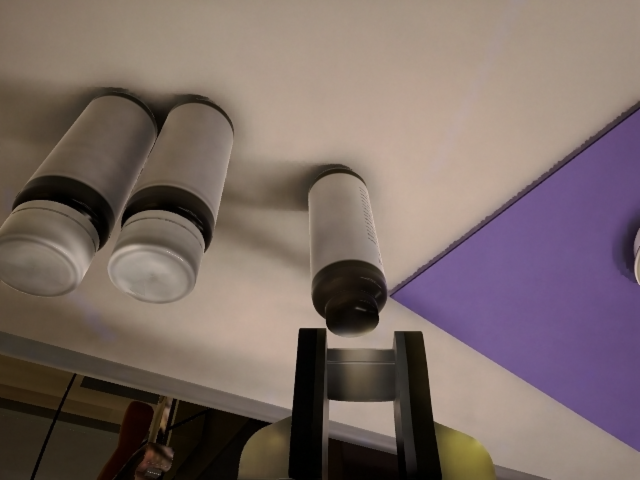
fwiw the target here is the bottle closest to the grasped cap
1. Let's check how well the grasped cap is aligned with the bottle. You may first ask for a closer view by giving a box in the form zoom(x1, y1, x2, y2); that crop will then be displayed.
zoom(310, 280, 450, 420)
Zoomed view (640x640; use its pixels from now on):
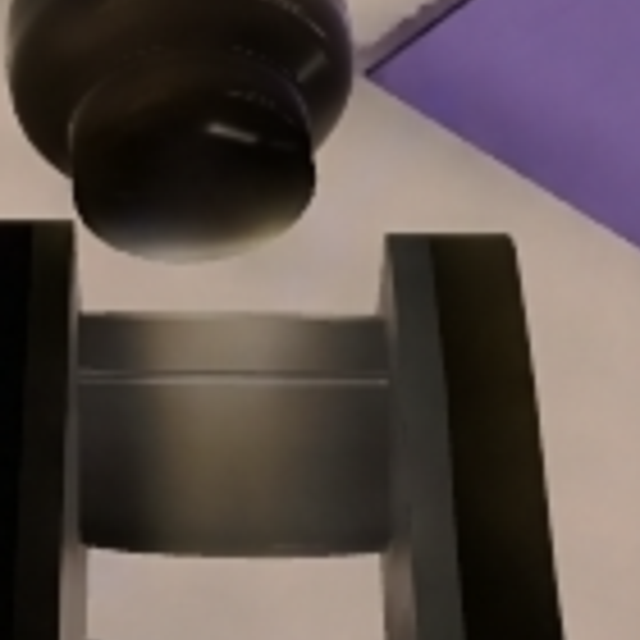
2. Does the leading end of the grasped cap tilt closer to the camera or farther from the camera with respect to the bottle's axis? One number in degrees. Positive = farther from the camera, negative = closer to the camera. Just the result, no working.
-35
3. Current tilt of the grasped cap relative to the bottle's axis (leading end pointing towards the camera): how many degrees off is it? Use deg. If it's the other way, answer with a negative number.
35
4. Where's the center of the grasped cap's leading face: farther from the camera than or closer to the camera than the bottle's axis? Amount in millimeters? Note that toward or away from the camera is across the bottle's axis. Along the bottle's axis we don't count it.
0.7 mm farther
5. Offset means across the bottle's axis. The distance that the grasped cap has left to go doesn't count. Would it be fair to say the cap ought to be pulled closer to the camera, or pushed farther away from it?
pulled
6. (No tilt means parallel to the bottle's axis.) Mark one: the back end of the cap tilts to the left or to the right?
left
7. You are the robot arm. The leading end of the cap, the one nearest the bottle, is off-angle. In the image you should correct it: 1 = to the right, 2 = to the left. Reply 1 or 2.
2
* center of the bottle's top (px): [194, 187]
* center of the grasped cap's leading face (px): [234, 315]
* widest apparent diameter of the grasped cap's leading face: 346 px
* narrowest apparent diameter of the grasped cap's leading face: 7 px
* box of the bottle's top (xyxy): [72, 106, 316, 263]
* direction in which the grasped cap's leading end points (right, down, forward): [0.01, -0.97, 0.24]
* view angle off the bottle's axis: 51°
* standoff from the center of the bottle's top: 9.8 mm
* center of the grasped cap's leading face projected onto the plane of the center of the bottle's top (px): [219, 191]
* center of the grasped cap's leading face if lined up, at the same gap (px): [208, 311]
